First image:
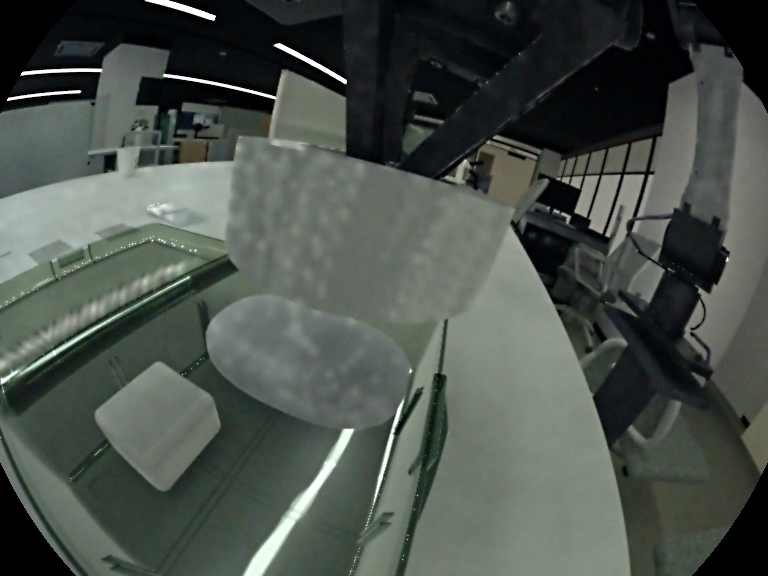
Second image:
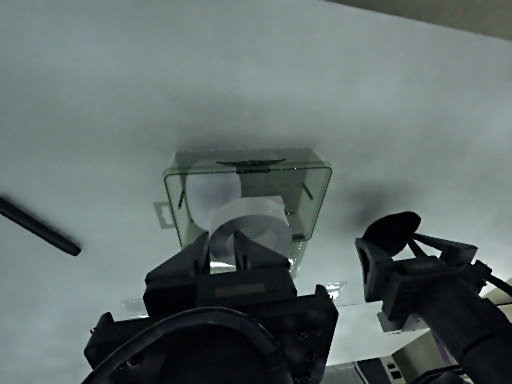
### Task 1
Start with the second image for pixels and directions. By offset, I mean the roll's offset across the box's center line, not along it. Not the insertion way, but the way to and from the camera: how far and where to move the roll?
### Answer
26 mm farther from the camera

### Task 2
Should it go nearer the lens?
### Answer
No

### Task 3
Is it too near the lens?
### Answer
Yes

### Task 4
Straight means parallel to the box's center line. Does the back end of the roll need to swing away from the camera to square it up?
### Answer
Yes

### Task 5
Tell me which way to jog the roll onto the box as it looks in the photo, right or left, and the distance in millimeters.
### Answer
Right, 4 millimeters

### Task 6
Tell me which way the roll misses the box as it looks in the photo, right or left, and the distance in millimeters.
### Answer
Left, 4 millimeters
